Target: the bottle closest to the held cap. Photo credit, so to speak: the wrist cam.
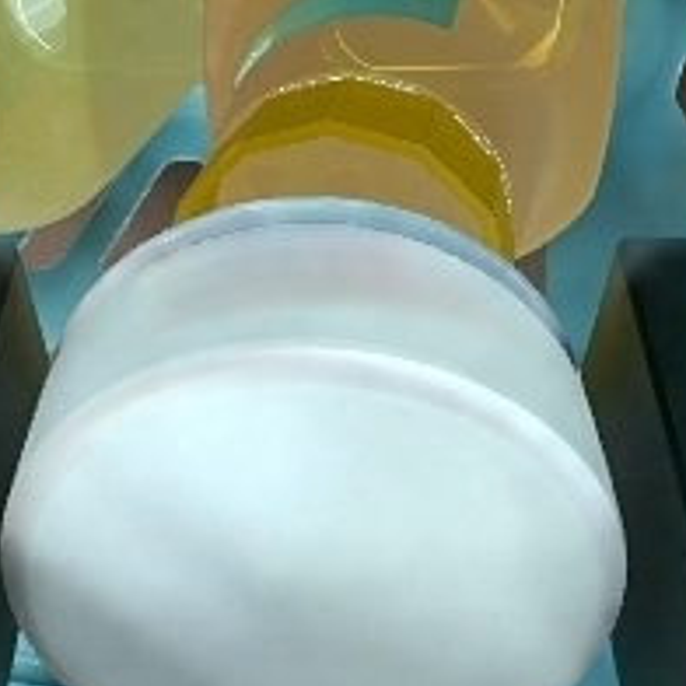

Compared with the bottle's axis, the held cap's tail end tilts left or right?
right

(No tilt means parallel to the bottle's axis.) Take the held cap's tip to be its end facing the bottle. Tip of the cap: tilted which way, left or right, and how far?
10° to the left

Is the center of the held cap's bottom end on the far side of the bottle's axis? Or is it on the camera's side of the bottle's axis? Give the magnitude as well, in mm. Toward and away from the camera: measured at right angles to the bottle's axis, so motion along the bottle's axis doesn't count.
camera's side, 2.1 mm

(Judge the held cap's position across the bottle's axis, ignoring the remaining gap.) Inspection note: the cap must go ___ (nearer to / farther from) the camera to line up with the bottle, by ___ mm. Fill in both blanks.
Farther from, 2.1 mm

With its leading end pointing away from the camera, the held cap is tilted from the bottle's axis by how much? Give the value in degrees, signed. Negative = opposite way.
-1

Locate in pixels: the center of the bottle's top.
[331, 290]

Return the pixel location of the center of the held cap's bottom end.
[309, 432]

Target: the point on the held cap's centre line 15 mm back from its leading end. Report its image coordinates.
[306, 585]

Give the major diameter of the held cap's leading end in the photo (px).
533 px

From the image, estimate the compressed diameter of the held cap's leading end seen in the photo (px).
414 px

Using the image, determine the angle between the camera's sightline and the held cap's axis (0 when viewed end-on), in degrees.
39°

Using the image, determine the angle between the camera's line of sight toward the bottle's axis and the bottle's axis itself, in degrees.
29°

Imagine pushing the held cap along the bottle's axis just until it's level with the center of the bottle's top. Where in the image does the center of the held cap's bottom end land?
[356, 278]

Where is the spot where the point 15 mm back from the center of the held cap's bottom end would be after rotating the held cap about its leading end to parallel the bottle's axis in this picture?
[266, 570]
